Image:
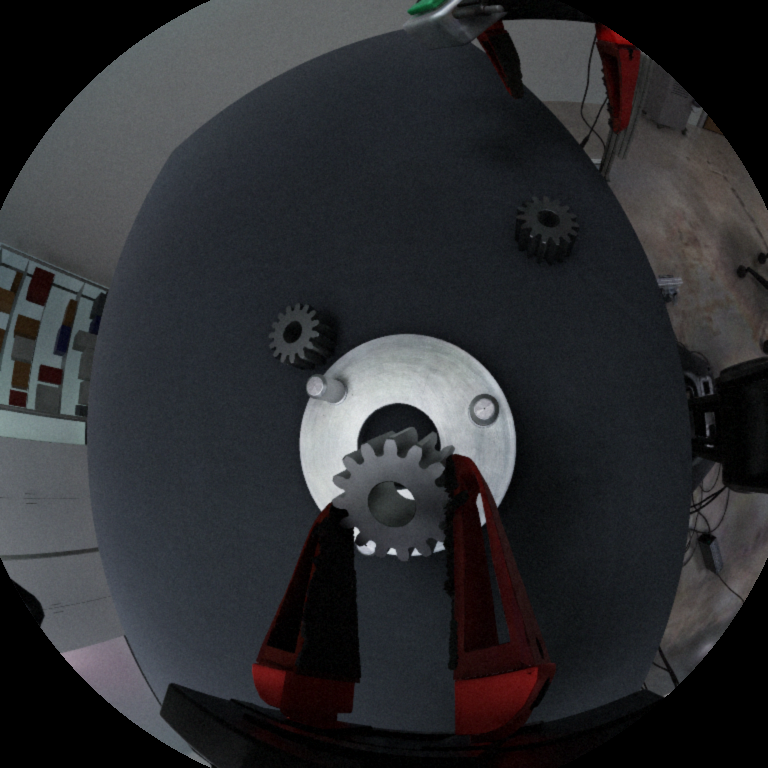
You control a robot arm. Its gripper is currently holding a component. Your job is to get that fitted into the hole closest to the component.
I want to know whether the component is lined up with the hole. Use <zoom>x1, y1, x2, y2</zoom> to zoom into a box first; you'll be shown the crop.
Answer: <zoom>290, 310, 570, 590</zoom>
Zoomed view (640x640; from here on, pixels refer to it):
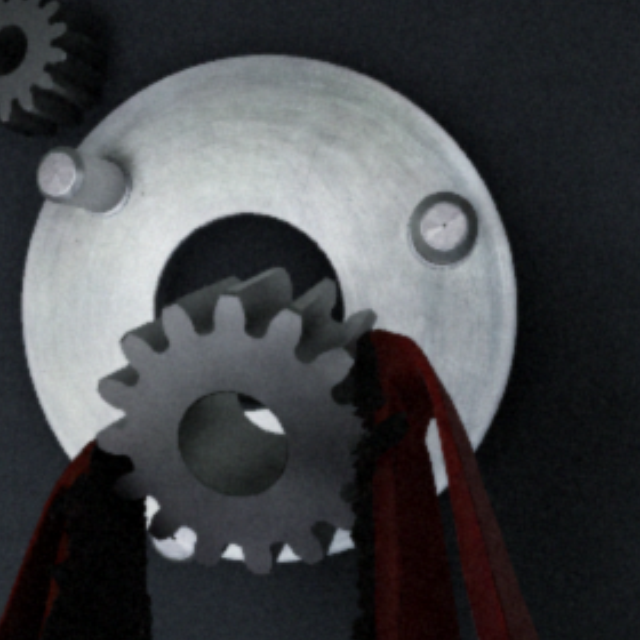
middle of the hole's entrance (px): (244, 312)
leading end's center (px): (280, 391)
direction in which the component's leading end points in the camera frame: [0.35, 0.02, 0.94]
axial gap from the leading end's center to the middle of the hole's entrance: 55 mm
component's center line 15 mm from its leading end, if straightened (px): (256, 407)
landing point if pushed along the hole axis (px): (329, 355)

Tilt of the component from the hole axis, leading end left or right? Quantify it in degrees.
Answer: 2° right

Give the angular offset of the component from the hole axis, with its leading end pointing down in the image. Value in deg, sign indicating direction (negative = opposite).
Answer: -8

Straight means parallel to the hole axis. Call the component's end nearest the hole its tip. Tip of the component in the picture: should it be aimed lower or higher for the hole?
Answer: lower

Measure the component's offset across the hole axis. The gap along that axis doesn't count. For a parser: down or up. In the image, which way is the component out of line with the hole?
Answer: down

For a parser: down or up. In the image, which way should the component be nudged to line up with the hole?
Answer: up
